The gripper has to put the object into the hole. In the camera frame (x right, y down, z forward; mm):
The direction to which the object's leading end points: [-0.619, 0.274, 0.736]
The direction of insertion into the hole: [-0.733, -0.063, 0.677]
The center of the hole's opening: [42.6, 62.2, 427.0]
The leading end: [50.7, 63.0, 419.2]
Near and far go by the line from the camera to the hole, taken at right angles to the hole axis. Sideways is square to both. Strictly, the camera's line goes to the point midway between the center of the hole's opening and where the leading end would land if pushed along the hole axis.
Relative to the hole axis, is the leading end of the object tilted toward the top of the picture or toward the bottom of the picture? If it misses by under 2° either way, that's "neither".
down
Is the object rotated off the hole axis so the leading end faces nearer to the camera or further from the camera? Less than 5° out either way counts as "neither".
further
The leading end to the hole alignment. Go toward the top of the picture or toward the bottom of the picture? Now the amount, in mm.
up, 0.1 mm
